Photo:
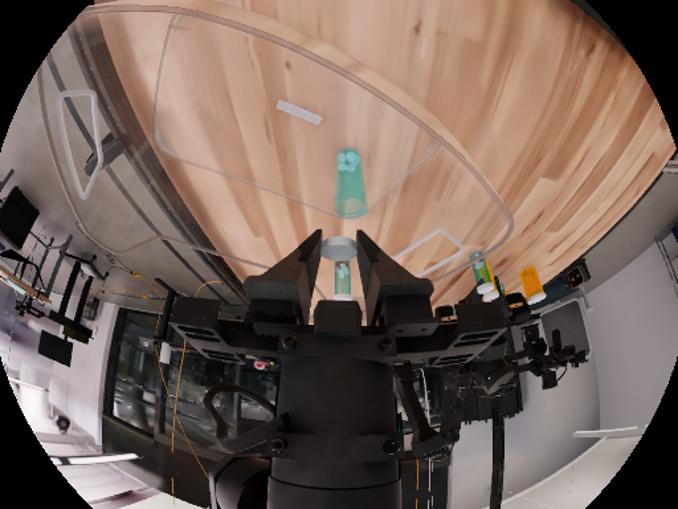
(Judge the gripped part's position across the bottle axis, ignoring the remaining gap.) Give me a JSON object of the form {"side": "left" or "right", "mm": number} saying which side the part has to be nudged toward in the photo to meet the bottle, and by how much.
{"side": "right", "mm": 9.2}
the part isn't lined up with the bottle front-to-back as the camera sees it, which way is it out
back, away from the camera
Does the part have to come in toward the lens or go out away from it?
in
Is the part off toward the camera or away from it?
away
